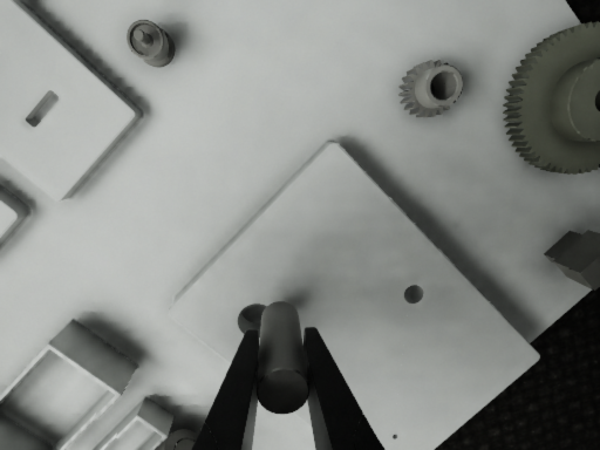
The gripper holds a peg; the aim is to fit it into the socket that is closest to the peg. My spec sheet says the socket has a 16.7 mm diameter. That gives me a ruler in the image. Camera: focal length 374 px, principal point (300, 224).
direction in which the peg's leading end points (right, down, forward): [-0.07, -0.21, 0.98]
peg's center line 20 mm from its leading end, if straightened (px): (281, 343)
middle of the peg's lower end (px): (280, 318)
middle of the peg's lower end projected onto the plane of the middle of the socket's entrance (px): (279, 309)
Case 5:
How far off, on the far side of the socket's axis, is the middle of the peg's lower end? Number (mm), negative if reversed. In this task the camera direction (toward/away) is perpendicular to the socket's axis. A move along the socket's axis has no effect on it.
-6
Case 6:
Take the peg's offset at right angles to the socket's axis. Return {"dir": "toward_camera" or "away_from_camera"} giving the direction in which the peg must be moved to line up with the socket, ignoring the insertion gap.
{"dir": "away_from_camera"}
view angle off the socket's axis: 28°
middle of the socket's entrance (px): (256, 321)
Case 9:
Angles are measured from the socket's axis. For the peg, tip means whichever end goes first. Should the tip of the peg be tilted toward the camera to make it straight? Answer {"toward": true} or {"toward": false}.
{"toward": true}
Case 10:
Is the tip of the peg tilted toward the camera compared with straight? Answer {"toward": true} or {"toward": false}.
{"toward": false}
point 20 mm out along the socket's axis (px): (255, 345)
